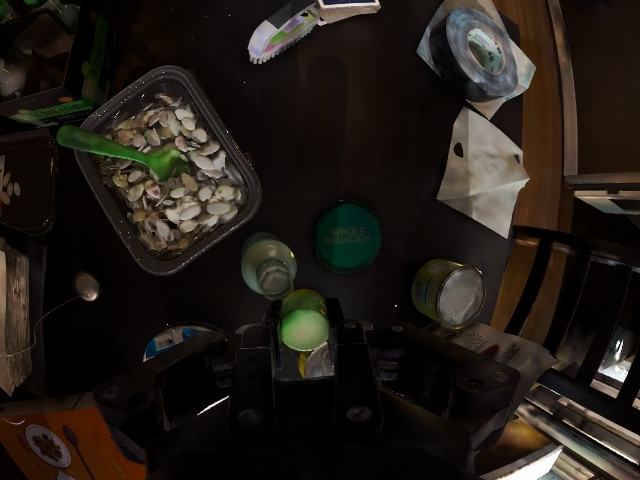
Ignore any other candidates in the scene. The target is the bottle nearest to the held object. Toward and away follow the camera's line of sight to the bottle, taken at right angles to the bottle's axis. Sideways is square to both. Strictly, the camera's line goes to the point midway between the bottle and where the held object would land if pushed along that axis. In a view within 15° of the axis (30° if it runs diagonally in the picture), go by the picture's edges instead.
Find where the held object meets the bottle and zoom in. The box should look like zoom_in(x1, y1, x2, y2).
zoom_in(250, 260, 350, 360)
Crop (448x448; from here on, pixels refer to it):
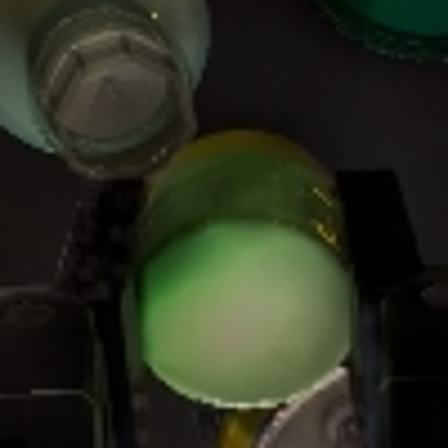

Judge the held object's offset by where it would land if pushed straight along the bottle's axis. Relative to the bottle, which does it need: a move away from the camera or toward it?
toward

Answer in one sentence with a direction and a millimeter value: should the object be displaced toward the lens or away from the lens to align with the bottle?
It should be displaced 9.6 mm toward the lens.

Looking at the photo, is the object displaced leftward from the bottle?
No

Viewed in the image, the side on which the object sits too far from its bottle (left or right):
Right

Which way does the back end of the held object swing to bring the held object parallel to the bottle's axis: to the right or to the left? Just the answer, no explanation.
right

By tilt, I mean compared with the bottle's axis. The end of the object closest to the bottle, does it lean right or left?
It leans right.
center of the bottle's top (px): (125, 122)
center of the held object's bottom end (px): (241, 244)
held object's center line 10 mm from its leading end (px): (243, 283)
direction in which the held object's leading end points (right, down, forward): [-0.07, -0.21, 0.97]
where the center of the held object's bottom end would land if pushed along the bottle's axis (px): (191, 161)
